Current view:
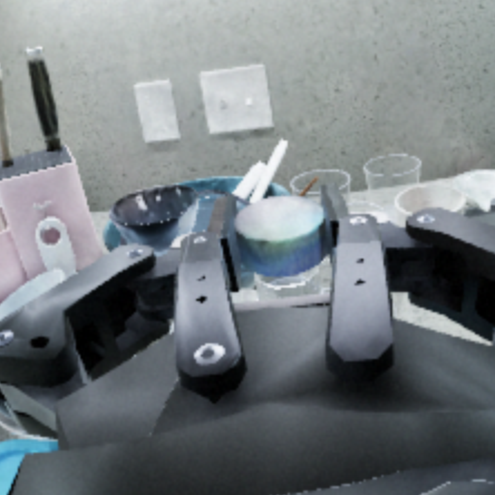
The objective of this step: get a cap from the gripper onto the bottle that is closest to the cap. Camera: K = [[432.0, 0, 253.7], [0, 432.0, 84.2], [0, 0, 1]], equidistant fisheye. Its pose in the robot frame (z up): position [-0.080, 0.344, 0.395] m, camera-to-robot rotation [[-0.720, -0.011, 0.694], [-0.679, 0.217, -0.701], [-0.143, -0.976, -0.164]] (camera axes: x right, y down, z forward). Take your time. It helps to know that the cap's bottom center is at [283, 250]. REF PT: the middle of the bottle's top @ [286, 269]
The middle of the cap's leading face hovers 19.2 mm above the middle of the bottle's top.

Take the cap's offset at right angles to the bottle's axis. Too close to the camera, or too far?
Too close.
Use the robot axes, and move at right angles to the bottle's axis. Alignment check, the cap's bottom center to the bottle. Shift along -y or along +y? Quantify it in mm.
-y, 11 mm
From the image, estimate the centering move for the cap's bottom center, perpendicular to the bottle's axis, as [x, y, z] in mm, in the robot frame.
[10.7, -10.8, 0.0]
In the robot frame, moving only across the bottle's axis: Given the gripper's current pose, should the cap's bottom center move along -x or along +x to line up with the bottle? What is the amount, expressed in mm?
+x, 11 mm
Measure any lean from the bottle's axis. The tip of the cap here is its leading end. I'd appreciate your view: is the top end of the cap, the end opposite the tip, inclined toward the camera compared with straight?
Yes
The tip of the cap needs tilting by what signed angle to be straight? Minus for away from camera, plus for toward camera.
+3°
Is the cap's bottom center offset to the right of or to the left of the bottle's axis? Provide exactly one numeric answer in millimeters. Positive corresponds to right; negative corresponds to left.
0
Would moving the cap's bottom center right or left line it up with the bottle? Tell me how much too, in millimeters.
0 mm
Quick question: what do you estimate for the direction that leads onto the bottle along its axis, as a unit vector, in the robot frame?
[0.00, 0.00, -1.00]
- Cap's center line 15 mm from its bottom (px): [279, 216]
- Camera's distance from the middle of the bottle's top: 18.8 cm
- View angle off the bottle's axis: 56°
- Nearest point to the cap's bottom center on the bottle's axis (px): [280, 231]
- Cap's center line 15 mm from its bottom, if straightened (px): [278, 215]
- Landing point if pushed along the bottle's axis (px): [289, 290]
